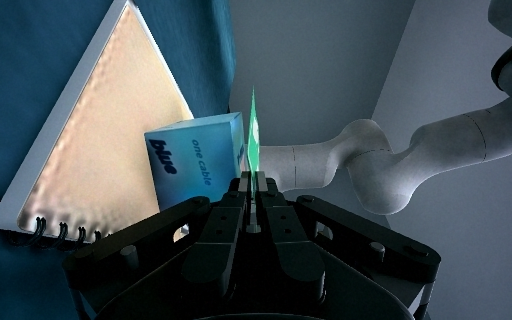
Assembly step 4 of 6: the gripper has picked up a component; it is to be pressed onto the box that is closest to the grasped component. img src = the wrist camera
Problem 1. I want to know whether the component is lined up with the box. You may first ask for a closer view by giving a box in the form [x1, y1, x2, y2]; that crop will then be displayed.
[180, 40, 390, 250]
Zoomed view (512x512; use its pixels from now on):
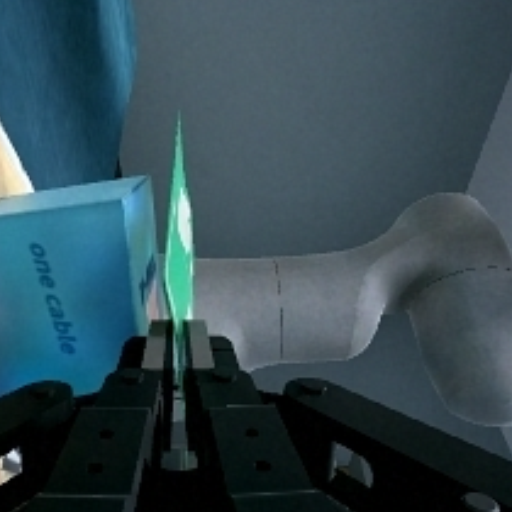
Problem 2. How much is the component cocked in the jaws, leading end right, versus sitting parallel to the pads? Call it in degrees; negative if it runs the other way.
-86
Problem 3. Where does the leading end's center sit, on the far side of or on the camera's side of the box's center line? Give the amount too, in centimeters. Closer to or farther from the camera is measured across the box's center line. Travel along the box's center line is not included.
Unclear from this view: probably between 1.10 cm to the camera's side and 1.90 cm to the far side. A closer look or another angle would help.
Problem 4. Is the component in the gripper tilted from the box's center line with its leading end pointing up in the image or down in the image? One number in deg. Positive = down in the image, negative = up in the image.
-1
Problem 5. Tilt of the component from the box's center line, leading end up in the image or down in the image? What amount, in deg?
Up, 1 degree
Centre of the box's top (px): (149, 283)
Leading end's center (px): (168, 283)
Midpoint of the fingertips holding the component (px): (178, 359)
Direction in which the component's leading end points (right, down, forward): [-1.00, 0.03, 0.06]
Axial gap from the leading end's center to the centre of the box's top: 0.68 cm
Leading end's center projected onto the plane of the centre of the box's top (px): (149, 284)
